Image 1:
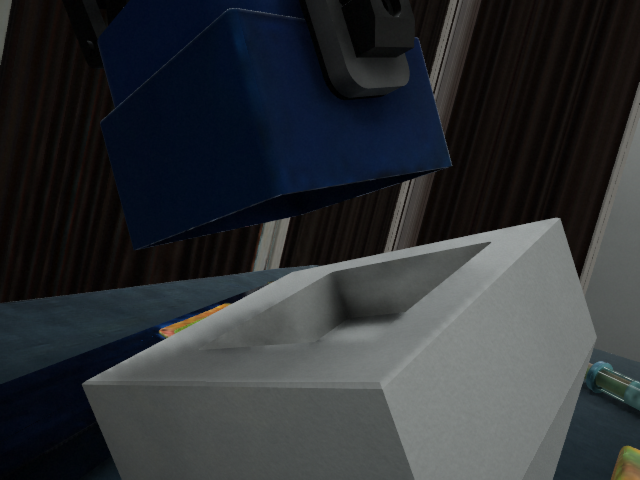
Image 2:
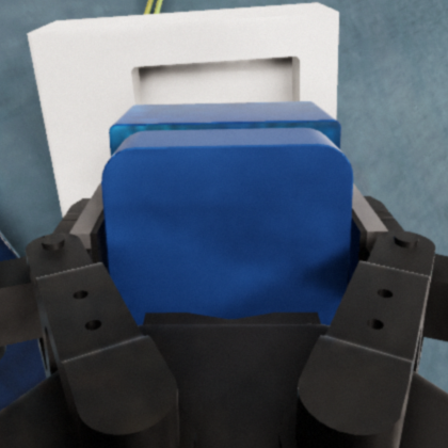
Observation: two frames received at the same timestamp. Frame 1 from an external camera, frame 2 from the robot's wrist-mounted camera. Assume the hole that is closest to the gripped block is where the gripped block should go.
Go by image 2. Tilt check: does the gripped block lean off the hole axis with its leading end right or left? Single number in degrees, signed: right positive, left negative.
0.2
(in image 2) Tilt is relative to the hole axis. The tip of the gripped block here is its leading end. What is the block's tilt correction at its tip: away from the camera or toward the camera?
The tip needs 7.5° toward the camera.
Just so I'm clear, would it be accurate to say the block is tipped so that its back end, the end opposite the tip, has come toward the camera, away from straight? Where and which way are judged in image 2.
Yes
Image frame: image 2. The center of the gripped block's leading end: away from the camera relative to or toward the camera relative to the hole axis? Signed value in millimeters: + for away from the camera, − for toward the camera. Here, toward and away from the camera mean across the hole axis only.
8.6
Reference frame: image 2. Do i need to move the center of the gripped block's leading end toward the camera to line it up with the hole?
yes
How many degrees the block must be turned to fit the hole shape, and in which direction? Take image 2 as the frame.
2.5° counterclockwise
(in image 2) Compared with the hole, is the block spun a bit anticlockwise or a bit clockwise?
clockwise
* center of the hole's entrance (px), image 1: (346, 294)
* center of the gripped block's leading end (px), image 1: (292, 208)
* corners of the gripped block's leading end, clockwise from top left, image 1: (130, 251), (279, 194), (455, 165), (299, 215)
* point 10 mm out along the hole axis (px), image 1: (334, 261)
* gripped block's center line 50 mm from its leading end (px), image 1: (244, 24)
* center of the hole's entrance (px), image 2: (219, 140)
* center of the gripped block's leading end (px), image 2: (223, 192)
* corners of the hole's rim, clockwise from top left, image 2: (130, 67), (299, 55), (300, 207), (148, 216)
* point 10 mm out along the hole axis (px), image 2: (220, 150)
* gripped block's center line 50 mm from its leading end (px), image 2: (227, 255)
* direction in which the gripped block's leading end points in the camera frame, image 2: [0.02, -0.23, 0.97]
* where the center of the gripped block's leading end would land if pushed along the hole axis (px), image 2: (221, 161)
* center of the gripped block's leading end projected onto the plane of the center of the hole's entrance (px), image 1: (328, 306)
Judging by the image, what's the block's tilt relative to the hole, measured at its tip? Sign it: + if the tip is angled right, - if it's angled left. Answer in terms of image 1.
-4.9°
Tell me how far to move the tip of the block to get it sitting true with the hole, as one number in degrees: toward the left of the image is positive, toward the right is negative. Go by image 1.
-4.9°
